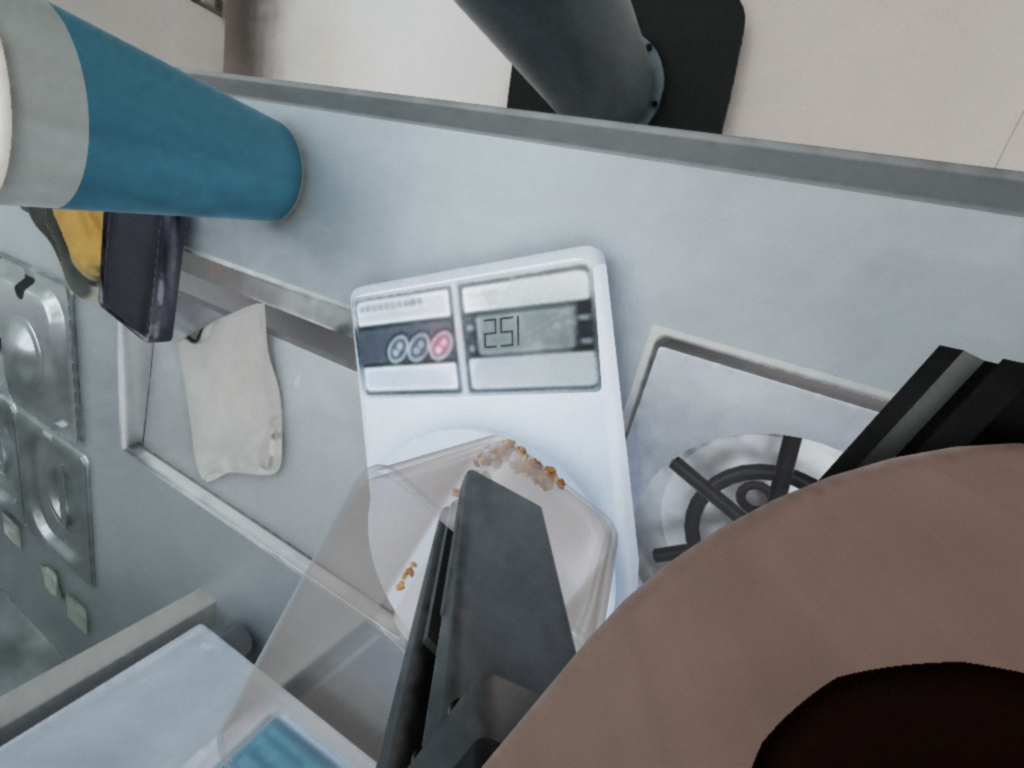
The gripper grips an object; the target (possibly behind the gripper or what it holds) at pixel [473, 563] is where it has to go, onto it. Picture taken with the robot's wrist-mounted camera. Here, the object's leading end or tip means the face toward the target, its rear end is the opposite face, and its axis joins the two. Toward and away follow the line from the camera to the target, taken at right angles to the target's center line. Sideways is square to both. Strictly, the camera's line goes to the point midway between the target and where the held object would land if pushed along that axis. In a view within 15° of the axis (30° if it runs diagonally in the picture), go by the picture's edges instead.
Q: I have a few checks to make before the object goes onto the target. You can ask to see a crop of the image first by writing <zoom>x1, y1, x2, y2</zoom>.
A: <zoom>230, 178, 820, 768</zoom>
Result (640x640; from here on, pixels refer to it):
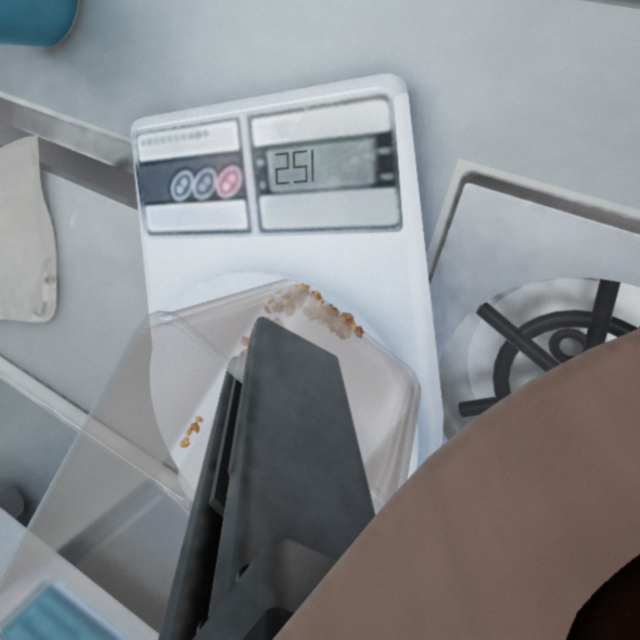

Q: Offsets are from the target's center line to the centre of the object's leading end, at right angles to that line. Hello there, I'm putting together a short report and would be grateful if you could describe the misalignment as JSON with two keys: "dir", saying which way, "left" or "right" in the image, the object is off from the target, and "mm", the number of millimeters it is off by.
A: {"dir": "right", "mm": 9}

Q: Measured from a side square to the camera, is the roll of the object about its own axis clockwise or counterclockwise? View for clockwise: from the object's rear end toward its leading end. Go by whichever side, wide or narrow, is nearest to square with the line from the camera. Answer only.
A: counterclockwise

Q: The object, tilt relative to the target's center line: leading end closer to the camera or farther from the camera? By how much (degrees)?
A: farther, 6.3 degrees

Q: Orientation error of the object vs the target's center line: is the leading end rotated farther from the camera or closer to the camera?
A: farther

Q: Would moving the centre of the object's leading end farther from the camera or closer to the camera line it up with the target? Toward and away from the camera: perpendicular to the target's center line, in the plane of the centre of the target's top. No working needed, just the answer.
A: farther

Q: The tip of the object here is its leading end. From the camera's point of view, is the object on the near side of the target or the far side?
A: The near side.
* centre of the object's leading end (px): (275, 435)
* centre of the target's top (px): (263, 418)
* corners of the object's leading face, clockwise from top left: (288, 266), (433, 379), (263, 589), (154, 478)
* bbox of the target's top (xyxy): [149, 274, 414, 557]
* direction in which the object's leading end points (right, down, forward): [0.37, -0.09, 0.93]

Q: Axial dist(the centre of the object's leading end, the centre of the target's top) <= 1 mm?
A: no
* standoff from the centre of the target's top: 15 mm
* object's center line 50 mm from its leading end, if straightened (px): (202, 519)
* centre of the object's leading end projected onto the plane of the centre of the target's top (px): (291, 416)
